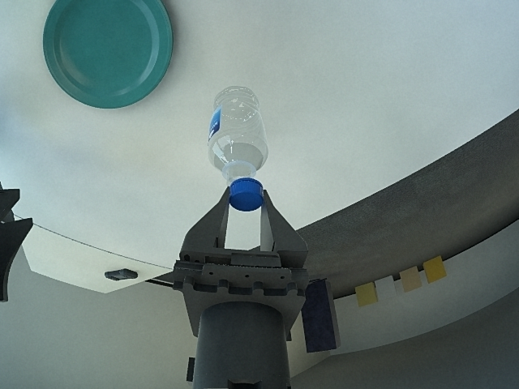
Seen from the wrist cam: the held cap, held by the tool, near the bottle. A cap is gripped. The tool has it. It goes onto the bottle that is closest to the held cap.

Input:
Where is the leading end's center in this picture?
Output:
(246, 188)
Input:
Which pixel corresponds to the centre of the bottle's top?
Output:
(239, 183)
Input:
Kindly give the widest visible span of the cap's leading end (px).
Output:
34
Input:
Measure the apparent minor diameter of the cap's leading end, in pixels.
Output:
22
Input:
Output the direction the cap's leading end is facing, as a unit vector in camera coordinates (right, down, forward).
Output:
[-0.03, -0.78, 0.63]
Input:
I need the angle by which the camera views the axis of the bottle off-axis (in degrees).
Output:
52.7
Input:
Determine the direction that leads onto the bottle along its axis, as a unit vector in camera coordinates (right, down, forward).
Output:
[-0.09, -0.82, 0.56]
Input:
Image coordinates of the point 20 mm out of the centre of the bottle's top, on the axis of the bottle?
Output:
(240, 202)
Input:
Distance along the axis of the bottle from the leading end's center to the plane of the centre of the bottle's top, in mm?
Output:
4.3 mm
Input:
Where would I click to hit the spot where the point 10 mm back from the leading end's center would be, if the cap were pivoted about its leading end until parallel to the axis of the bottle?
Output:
(247, 198)
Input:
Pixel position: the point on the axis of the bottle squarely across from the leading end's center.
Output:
(239, 187)
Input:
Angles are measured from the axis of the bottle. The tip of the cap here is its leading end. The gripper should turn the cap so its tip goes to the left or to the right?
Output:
So the tip goes to the left.
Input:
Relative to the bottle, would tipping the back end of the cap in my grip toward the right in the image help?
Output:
Yes
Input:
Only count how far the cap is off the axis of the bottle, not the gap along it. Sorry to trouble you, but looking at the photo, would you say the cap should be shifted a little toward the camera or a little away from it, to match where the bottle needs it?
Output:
toward
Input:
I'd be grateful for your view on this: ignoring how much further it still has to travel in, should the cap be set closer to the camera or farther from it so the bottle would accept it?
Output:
closer
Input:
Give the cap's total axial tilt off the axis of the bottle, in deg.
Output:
6.0
